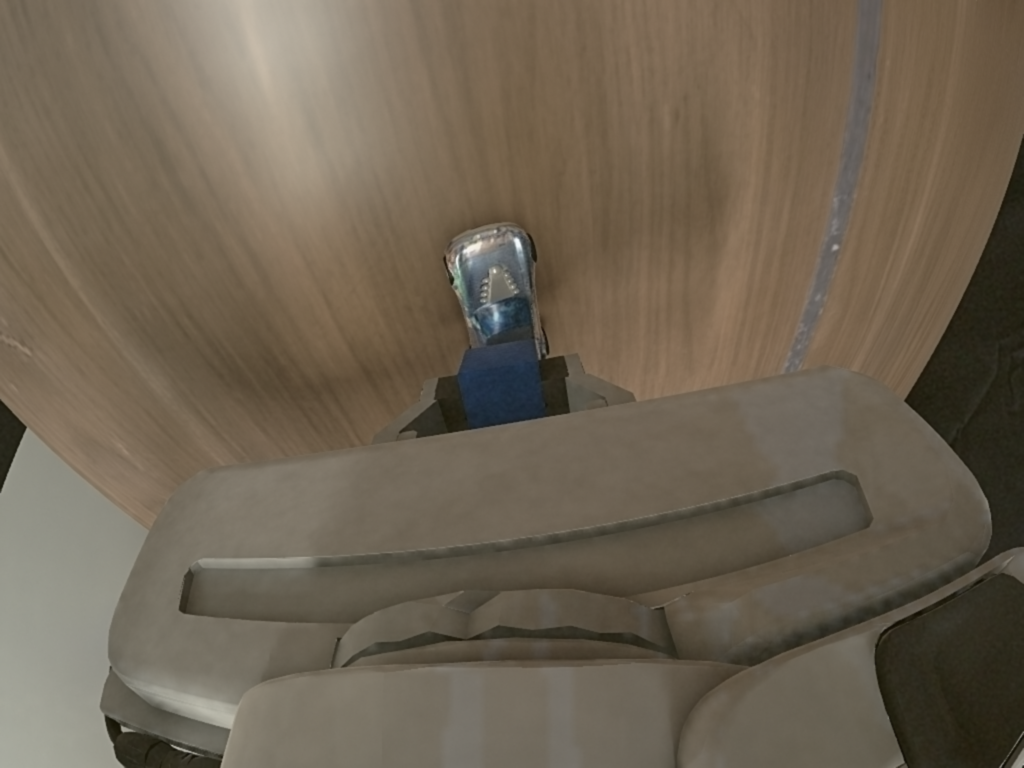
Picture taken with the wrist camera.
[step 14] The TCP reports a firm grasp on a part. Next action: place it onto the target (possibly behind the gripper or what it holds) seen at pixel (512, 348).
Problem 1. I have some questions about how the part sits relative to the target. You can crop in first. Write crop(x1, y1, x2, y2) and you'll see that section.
crop(400, 290, 580, 470)
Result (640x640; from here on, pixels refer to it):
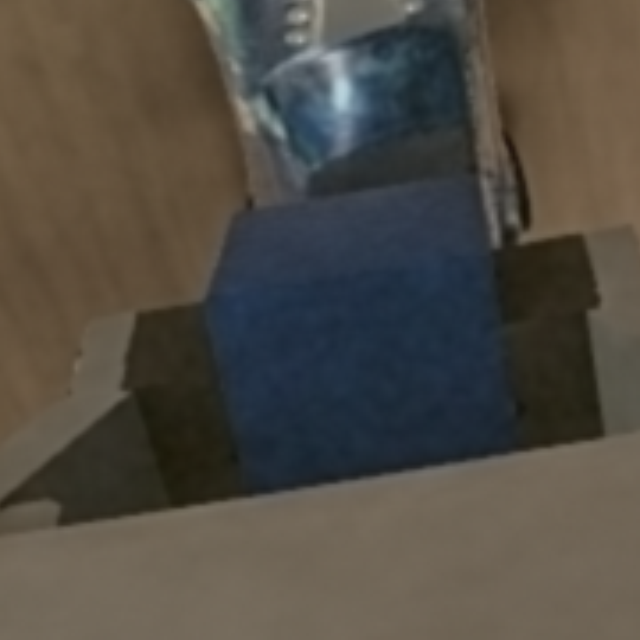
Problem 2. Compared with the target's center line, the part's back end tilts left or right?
Left
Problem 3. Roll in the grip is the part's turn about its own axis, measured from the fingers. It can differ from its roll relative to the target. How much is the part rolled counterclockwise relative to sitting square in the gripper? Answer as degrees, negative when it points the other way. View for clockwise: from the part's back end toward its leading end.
-1
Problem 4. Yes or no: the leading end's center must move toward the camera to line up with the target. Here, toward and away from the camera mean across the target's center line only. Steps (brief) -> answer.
Leading end at (375, 306), target at (401, 209)
Gap along the axis ≈ 17.9 mm
Pushed straight on, it lands at (334, 195)
Its miss has a component of 37.6 px toward the camera
Scale that way ≈ 6.65 px/mm
Offset = 37.6 / 6.65 = 5.7 mm
=> No
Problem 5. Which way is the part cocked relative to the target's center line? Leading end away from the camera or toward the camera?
Away
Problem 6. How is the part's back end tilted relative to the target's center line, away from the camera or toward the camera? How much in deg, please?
27° toward
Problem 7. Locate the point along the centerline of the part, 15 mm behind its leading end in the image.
(372, 364)
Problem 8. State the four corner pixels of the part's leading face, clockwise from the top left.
(230, 210), (478, 170), (514, 399), (278, 435)
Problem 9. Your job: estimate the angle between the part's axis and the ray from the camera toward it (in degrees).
21
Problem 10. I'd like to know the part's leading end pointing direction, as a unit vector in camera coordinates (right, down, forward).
[0.01, -0.37, 0.93]
